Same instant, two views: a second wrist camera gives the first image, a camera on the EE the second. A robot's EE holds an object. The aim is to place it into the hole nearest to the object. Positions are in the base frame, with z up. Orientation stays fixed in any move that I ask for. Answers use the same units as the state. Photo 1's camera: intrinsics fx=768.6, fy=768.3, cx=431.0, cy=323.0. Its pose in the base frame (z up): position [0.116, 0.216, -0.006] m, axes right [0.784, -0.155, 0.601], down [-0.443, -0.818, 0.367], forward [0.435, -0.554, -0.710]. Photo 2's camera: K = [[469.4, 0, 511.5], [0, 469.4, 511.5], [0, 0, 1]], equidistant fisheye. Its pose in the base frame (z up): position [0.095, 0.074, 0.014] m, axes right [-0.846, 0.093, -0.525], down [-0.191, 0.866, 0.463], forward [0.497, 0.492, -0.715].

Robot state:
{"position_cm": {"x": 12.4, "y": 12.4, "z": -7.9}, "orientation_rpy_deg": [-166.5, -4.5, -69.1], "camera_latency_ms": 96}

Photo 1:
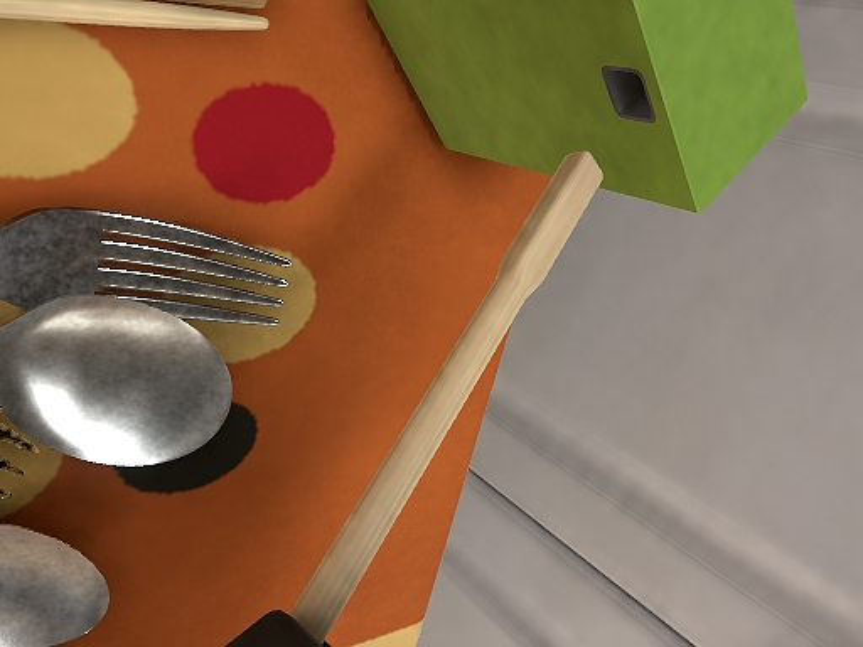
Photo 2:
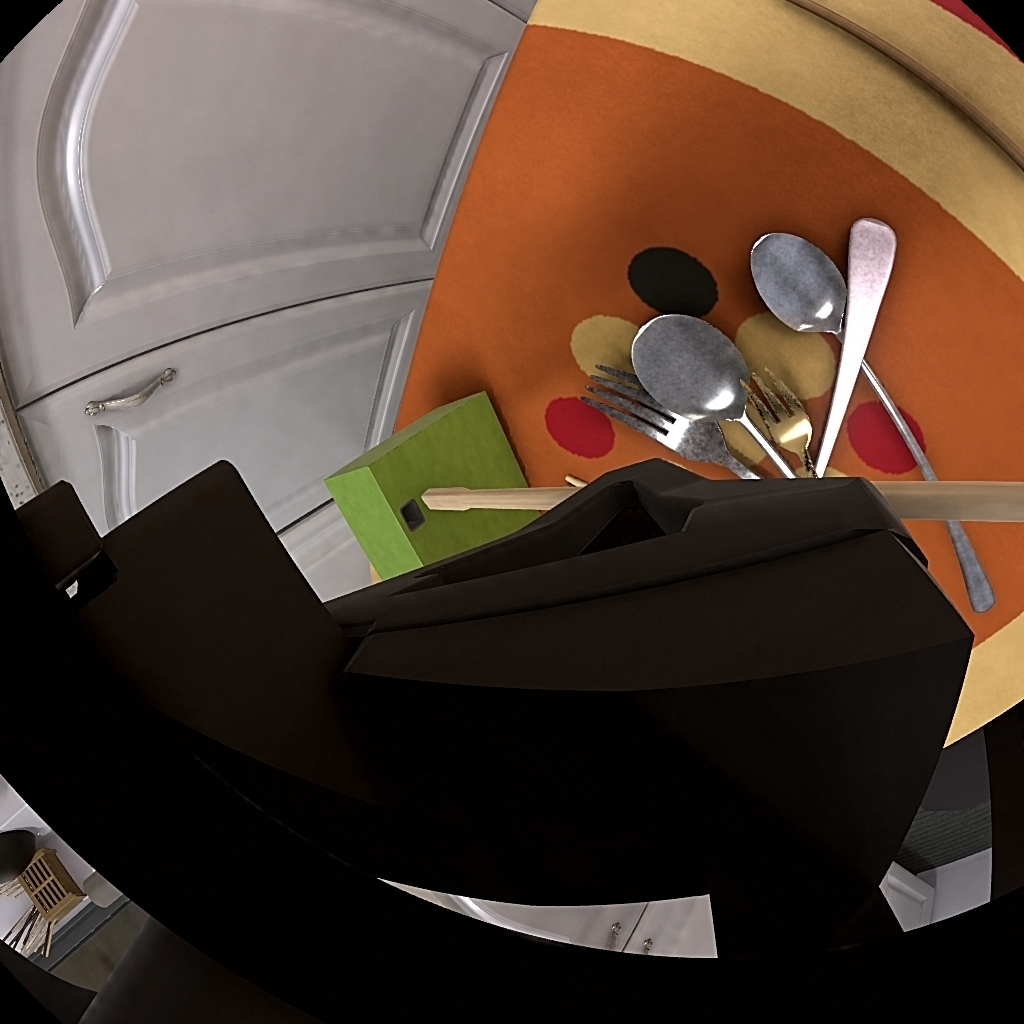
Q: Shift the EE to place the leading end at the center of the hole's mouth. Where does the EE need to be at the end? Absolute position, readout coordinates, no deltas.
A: {"x": 13.5, "y": 13.4, "z": -7.8}
